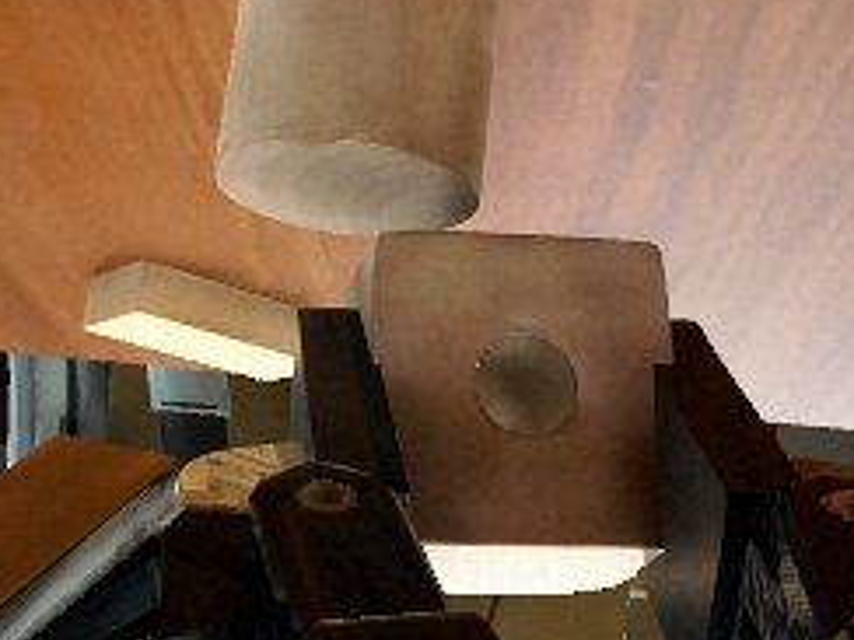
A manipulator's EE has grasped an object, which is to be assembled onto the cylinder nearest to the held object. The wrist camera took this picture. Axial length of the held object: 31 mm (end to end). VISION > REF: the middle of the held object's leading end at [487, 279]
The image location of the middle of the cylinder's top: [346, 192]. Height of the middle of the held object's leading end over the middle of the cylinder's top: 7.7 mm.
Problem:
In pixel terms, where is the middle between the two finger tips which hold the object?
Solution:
[486, 398]
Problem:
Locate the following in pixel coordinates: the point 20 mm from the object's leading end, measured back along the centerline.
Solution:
[493, 468]
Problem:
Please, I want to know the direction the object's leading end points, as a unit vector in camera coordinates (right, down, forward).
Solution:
[0.01, -0.93, 0.37]
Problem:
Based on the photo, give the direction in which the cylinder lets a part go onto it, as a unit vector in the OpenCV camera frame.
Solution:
[0.12, -0.94, 0.33]
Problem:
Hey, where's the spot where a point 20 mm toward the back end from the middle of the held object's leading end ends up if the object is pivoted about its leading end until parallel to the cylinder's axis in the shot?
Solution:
[472, 468]
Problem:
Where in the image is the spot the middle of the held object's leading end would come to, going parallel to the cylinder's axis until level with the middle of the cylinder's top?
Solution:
[493, 210]
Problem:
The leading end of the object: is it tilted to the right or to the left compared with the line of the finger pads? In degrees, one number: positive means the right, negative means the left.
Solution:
0
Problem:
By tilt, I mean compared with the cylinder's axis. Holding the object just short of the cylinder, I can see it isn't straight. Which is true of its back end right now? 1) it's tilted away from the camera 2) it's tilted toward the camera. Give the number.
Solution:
2
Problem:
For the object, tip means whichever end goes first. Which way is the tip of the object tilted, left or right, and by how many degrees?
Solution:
Left, 6 degrees
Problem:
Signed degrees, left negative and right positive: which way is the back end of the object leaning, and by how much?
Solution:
+6°
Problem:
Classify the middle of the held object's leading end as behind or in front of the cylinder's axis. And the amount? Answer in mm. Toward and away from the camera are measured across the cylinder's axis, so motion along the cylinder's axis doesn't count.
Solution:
Behind, 1 mm
